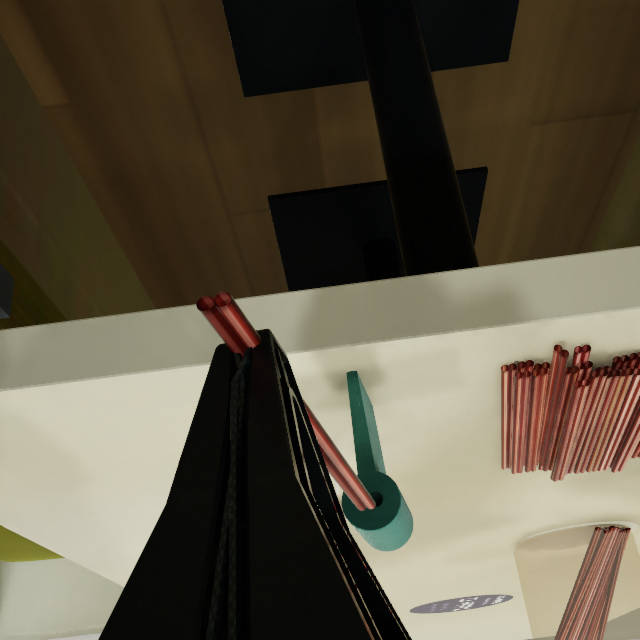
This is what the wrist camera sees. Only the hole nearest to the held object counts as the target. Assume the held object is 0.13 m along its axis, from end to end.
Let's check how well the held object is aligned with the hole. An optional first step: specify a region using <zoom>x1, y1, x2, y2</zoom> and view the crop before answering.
<zoom>330, 470, 430, 570</zoom>
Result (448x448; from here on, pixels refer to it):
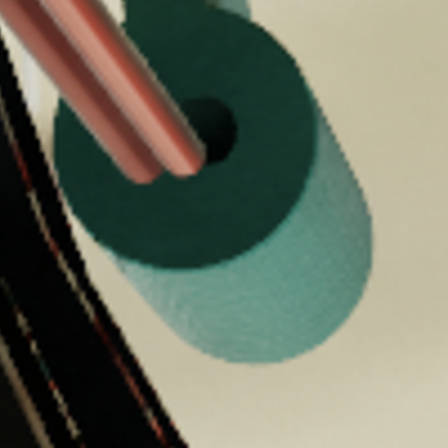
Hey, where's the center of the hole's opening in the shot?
[182, 134]
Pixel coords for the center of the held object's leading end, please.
[163, 159]
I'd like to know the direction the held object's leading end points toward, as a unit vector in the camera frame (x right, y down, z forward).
[0.24, 0.46, 0.85]
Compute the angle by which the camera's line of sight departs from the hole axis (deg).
16.4
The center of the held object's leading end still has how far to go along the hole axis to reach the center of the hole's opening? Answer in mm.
14.4 mm
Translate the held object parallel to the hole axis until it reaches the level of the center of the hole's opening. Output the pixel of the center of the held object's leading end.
[196, 205]
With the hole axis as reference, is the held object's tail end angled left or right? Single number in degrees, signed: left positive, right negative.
1.1
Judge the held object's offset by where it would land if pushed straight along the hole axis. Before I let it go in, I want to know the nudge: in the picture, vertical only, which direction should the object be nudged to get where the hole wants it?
Up
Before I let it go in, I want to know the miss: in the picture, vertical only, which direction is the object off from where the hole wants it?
Down
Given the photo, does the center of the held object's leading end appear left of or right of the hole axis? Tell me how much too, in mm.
0.8 mm right
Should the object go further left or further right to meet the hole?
left
